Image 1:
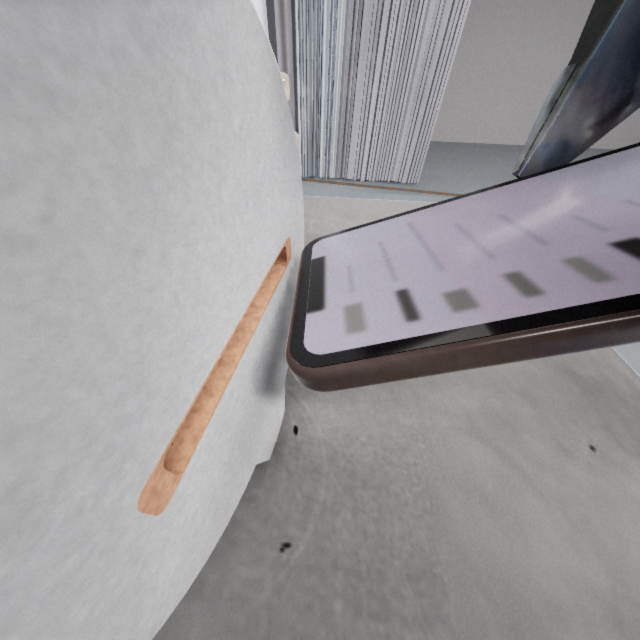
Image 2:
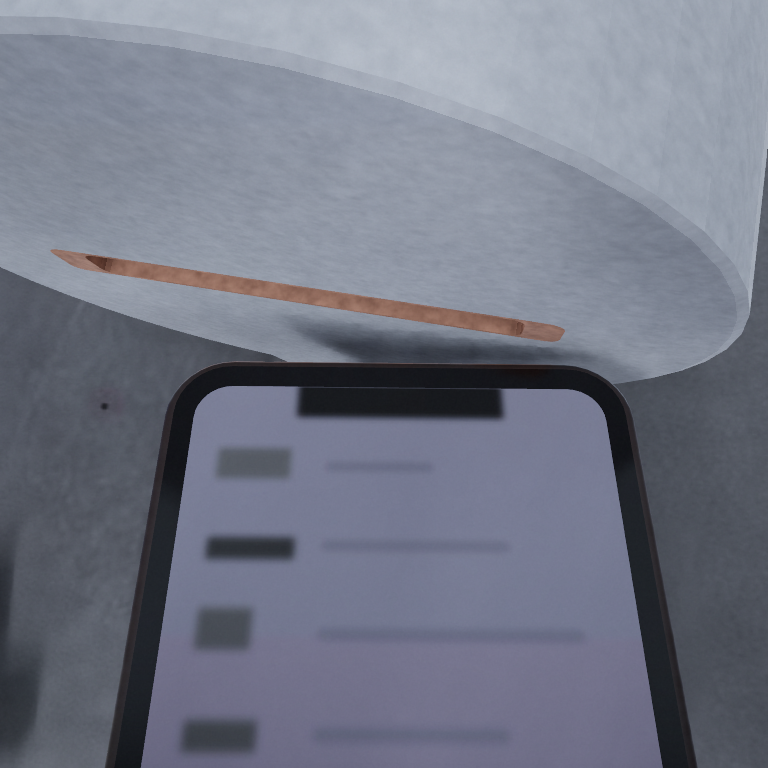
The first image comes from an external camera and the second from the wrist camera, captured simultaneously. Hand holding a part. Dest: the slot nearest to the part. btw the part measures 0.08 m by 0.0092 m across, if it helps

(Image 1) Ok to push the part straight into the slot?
No. Swing the part's rear end 21° toward the bottom of the picture and 6° further from the camera, pivoting on its leading end. Turn it 4° anticlockwise, as seen from its rear end. Shift the part 11.5 mm toward the bottom of the picture and 16.7 mm nearer to the camera. Then slide it straight in.
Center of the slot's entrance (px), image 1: (249, 324)
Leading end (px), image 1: (298, 297)
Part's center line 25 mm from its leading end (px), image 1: (365, 280)
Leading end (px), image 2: (399, 371)
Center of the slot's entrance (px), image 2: (299, 295)
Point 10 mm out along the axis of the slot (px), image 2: (288, 348)
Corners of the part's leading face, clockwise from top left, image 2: (203, 357), (595, 361), (582, 384), (213, 380)
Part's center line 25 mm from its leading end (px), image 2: (399, 503)
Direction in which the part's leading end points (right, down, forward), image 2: [0.01, -0.87, 0.48]
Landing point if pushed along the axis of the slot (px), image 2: (409, 317)
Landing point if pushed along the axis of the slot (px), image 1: (271, 293)
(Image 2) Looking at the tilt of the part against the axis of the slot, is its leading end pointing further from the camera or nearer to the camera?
Further
